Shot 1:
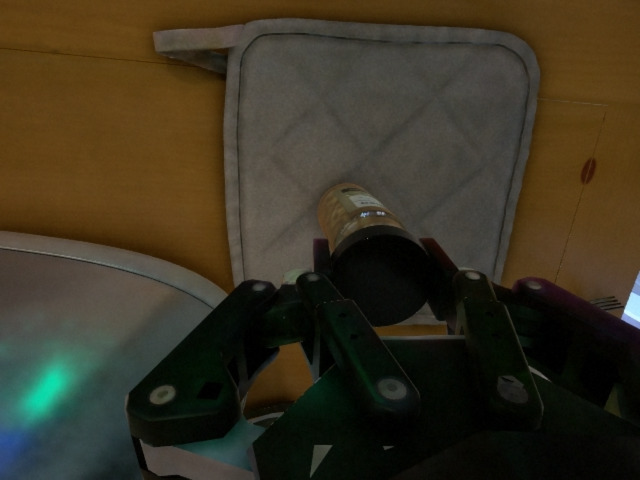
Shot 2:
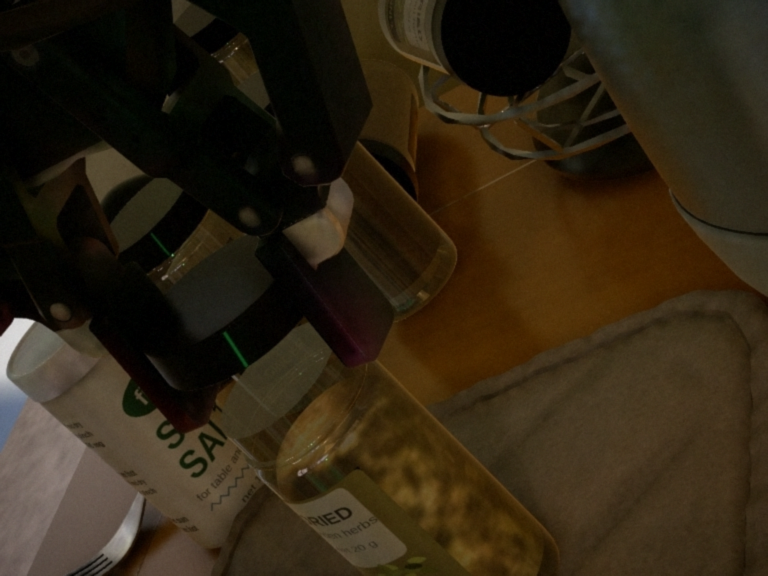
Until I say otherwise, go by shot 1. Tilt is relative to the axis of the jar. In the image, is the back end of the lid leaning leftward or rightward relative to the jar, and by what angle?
Leftward, 6.2°
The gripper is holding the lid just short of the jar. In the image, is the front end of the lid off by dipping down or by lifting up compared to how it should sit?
up
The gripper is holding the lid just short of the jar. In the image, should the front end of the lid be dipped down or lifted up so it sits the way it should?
down
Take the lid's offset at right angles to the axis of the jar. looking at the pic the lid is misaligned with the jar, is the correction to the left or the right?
to the right
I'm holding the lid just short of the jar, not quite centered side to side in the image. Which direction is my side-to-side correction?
Rightward.
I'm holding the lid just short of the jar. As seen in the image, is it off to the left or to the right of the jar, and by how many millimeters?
To the left, 5.7 mm
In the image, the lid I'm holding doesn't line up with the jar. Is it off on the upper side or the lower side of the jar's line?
upper
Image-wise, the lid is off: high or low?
High
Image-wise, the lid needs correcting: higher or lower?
Lower
